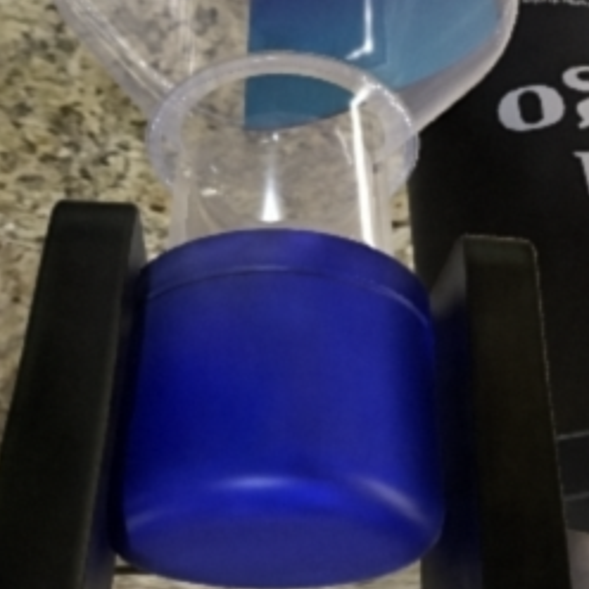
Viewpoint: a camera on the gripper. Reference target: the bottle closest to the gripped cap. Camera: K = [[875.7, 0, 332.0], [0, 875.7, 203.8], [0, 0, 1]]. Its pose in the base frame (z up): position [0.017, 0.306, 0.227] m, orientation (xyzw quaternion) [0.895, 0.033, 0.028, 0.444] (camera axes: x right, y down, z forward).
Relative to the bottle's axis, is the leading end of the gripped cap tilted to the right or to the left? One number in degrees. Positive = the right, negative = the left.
0
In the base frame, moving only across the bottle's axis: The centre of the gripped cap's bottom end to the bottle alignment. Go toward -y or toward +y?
-y
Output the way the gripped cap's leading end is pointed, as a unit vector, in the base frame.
[0.01, 0.01, -1.00]
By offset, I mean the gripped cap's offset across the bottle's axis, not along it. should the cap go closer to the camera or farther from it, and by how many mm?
farther from the camera, 4.5 mm
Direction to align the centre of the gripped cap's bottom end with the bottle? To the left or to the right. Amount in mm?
0.2 mm right
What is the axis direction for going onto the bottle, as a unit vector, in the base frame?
[0.00, 0.00, -1.00]
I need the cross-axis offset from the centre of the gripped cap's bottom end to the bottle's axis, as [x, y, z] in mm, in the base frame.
[0.3, -4.4, 0.0]
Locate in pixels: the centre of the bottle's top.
x=280, y=287
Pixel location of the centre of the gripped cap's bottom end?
x=278, y=313
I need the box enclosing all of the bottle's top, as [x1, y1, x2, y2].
[163, 220, 396, 342]
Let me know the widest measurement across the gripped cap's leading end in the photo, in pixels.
306
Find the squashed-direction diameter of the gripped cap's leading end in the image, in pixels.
154
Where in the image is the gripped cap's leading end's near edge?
x=279, y=226
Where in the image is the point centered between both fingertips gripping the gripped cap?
x=284, y=262
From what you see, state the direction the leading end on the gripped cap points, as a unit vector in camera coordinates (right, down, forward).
[-0.01, -0.80, 0.60]
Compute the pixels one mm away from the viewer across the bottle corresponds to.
4.8
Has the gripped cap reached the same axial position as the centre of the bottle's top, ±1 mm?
no
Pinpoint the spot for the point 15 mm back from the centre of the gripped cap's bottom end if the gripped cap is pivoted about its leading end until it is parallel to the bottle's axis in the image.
x=275, y=458
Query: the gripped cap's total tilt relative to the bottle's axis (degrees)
1
